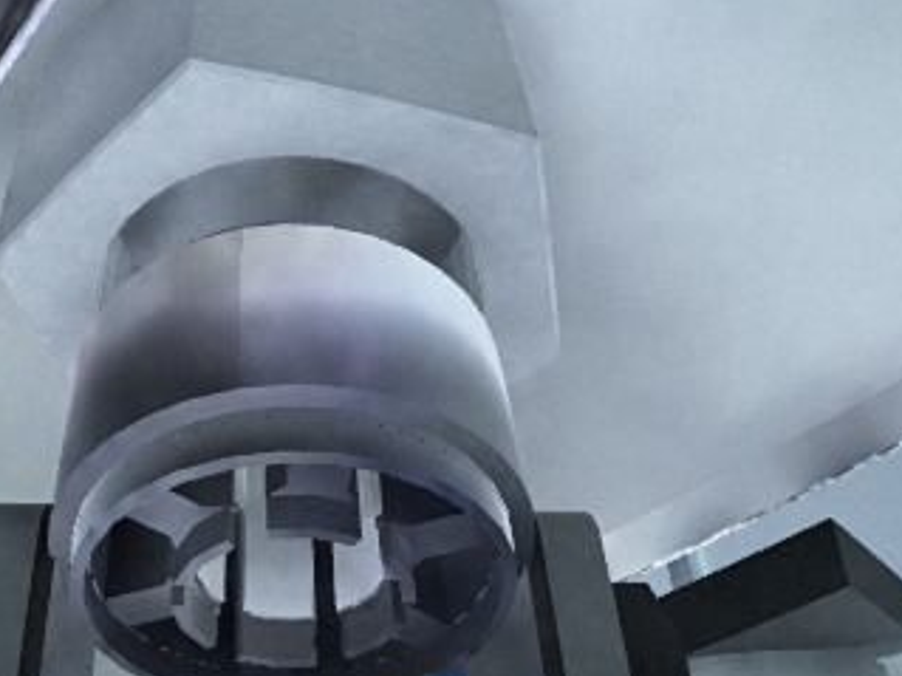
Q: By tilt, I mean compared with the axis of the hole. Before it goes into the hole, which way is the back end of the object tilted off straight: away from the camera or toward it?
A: The back end is tilted 8° toward the camera.
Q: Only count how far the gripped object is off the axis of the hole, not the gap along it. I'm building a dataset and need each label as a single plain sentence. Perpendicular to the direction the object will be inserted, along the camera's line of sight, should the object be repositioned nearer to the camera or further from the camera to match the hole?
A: It should be repositioned further from the camera.
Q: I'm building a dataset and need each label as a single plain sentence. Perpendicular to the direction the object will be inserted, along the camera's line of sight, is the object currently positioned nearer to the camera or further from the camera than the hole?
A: It is positioned nearer to the camera.
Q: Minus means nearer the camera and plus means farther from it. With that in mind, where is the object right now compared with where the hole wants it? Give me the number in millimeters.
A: -4.1 mm
